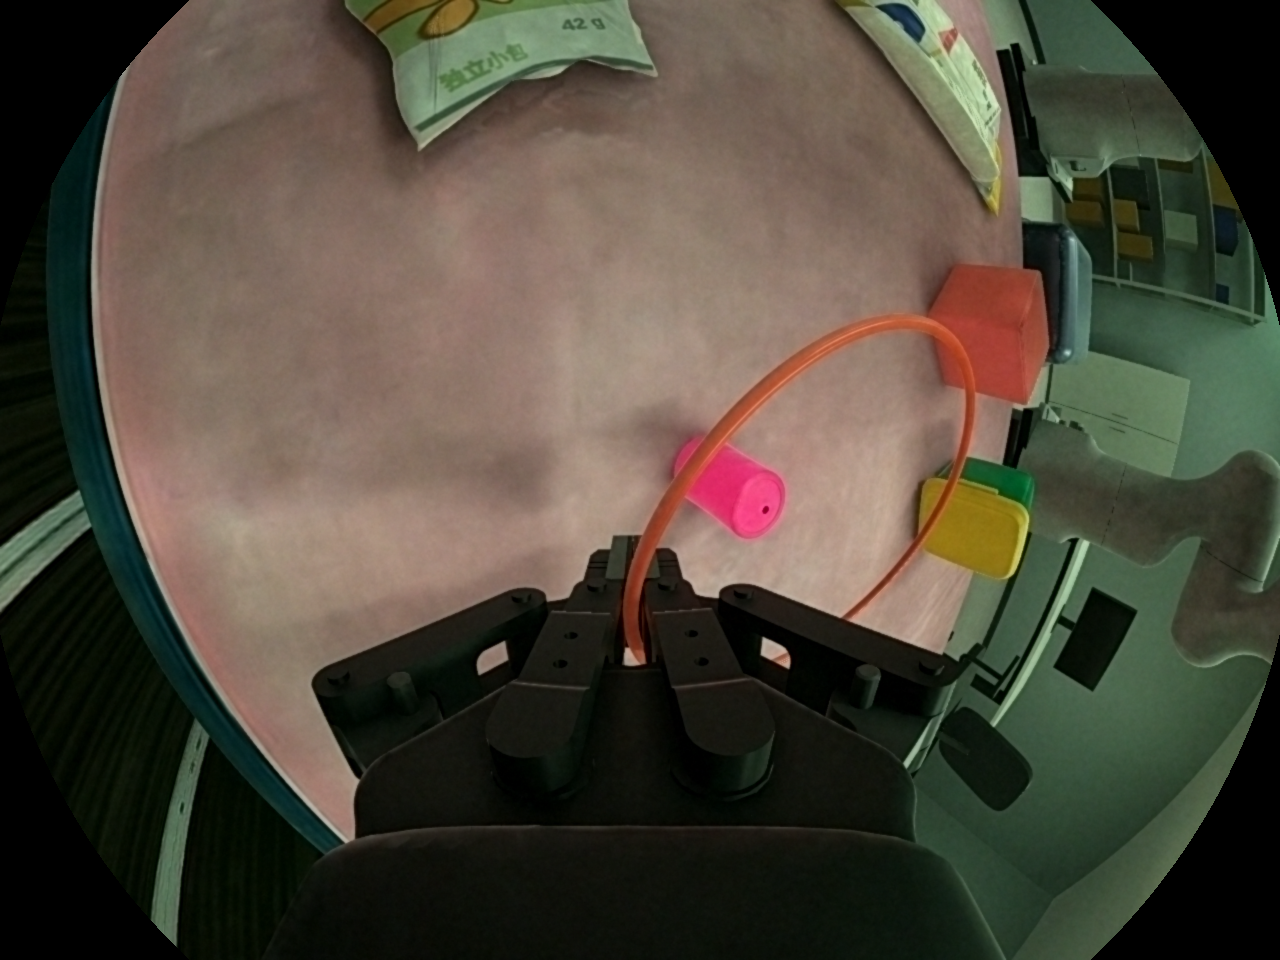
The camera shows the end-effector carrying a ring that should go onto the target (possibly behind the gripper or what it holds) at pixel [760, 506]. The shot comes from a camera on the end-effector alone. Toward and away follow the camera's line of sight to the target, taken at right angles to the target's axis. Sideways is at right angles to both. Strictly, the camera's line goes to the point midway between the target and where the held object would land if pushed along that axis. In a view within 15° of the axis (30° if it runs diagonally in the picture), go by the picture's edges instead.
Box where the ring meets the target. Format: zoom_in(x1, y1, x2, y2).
zoom_in(570, 220, 1150, 800)
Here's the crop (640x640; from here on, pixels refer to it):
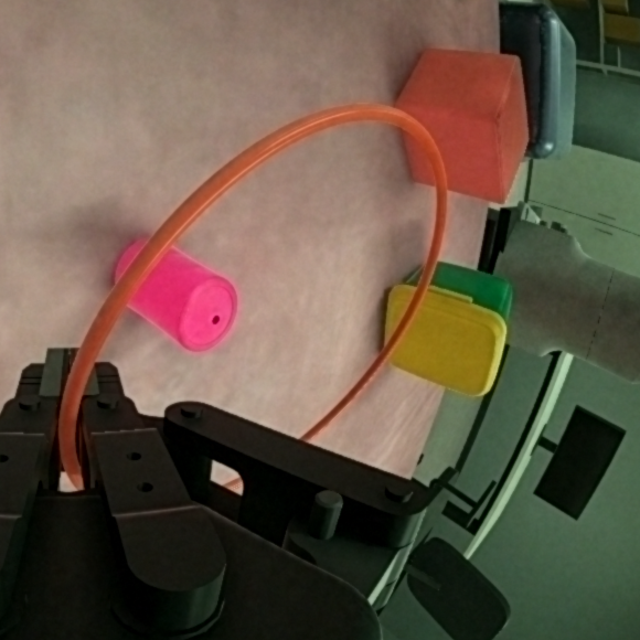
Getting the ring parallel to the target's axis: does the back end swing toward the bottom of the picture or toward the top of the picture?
up
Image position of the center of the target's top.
(209, 316)
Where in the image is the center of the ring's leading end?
(290, 347)
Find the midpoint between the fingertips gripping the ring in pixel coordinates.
(70, 385)
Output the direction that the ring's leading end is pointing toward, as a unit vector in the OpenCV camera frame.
[-0.39, -0.55, 0.74]
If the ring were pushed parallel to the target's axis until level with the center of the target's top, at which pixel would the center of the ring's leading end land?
(212, 305)
